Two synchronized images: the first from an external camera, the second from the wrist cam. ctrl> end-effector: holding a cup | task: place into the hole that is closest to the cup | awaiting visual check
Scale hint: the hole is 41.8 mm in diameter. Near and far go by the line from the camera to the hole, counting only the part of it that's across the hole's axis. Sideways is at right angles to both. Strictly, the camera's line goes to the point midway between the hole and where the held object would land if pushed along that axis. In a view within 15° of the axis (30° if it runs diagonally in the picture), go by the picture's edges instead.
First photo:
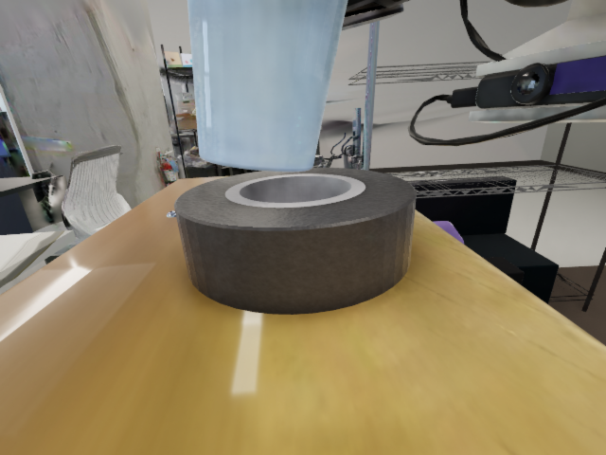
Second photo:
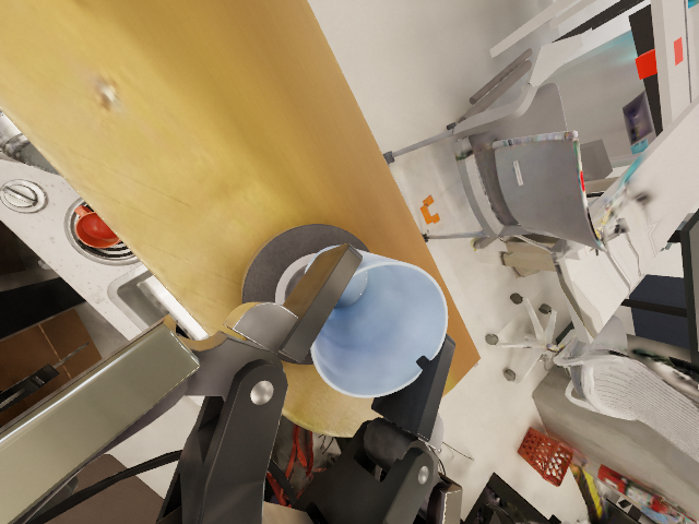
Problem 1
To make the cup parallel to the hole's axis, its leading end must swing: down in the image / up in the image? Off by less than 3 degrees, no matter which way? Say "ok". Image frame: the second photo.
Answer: Down

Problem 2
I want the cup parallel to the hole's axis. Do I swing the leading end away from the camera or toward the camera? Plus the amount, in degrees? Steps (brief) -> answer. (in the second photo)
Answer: If it were straight, the cup would be seen about 23° from end-on
It's seen about 22° from end-on
Its rear end leans 23 - 22 = 1° toward the camera, so its leading end points away from the camera
Answer: Toward, 1 degree
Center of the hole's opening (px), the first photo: (295, 187)
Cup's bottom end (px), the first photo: (257, 162)
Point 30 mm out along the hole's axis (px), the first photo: (290, 101)
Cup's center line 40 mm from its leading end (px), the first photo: (266, 28)
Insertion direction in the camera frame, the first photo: [0.05, 0.93, 0.36]
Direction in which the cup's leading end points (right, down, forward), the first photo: [-0.11, 0.94, 0.31]
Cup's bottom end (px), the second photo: (337, 277)
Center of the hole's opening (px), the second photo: (319, 295)
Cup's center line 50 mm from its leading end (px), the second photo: (368, 313)
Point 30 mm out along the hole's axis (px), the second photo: (337, 309)
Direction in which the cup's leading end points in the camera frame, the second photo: [-0.29, -0.22, 0.93]
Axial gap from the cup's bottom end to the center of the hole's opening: 10.8 mm
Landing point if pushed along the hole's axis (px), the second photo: (330, 275)
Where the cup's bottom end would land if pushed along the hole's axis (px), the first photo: (260, 193)
